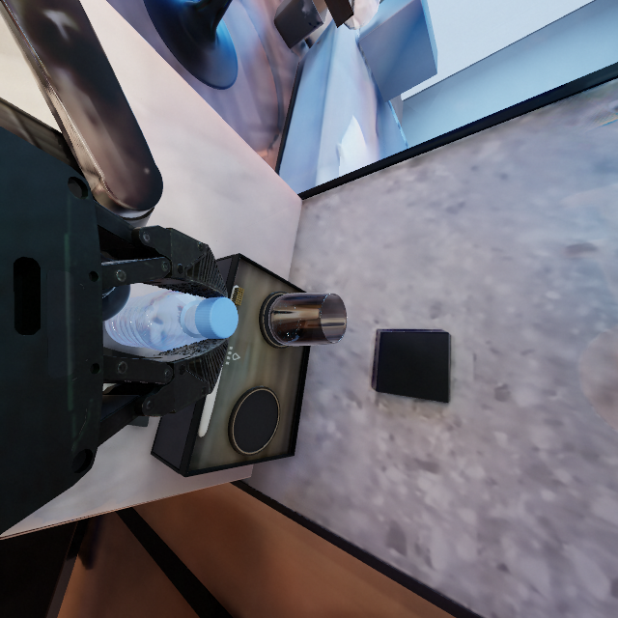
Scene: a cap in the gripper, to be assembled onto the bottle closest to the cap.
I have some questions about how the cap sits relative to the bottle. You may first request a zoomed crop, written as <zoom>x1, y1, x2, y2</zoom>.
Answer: <zoom>140, 270, 240, 370</zoom>
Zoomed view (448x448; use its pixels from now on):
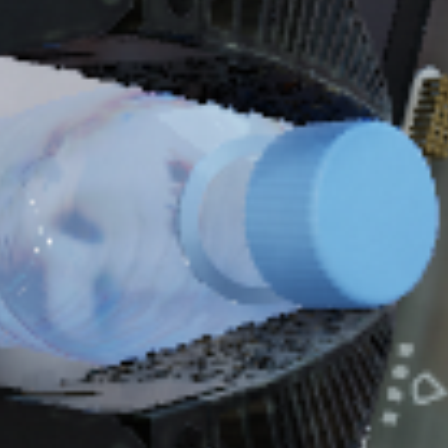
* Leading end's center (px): (315, 215)
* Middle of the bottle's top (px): (293, 218)
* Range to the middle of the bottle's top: 22.9 cm
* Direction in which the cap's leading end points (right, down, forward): [-0.92, 0.05, 0.39]
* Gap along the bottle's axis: 21.6 mm
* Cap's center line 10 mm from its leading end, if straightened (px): (350, 214)
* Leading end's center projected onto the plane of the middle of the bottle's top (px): (247, 218)
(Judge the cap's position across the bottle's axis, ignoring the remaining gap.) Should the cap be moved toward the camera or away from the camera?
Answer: away from the camera
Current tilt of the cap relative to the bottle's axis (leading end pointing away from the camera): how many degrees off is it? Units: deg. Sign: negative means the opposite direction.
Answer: -15
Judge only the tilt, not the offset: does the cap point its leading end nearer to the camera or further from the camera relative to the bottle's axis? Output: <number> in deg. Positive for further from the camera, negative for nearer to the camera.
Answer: -15
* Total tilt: 15 degrees
